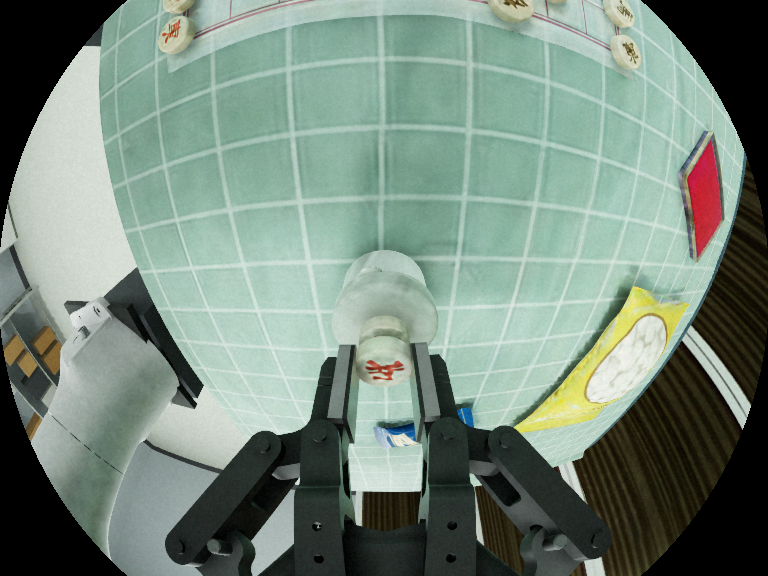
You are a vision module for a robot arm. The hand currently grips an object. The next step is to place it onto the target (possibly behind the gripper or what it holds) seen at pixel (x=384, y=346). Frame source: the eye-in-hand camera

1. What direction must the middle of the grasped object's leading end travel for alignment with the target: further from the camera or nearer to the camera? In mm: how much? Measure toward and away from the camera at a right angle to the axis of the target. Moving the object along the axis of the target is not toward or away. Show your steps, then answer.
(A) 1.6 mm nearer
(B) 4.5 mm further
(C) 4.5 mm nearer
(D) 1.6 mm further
Leading end at [383, 354], target at [384, 346]
Gap along the axis ≈ 9.0 mm
Pushed straight on, it lands at [383, 340]
Its miss has a component of 6.6 px nearer to the camera
Scale that way ≈ 1.47 px/mm
Offset = 6.6 / 1.47 = 4.5 mm
Answer: B

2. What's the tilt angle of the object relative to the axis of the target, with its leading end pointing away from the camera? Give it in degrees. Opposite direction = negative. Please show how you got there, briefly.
If it were straight, the object would be seen about 47° from end-on
It's seen about 48° from end-on
Its rear end leans 48 - 47 = 1° further from the camera, so its leading end points nearer to the camera
Answer: -1

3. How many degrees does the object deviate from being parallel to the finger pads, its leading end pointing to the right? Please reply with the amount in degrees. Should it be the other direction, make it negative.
0

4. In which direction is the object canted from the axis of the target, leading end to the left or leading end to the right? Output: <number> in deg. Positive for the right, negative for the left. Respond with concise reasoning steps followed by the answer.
Leading end at [383, 354]
10 mm back along its center line: [383, 371]
If it were straight, that would be at [383, 371]
The difference has a component of 0.0 px to the right
At about 2.38 px/mm, that's 0.0 / 2.38 = 0.0 mm
Its rear end leans asin(0.0 / 10) = 0° that way
Answer: 0

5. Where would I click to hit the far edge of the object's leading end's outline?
[383, 371]

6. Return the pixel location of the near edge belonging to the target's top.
[384, 327]

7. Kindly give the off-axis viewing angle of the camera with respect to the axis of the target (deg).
46°

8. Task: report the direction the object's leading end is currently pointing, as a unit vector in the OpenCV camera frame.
[-0.01, -0.56, 0.83]

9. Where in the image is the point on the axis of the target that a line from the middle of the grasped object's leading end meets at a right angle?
[384, 360]
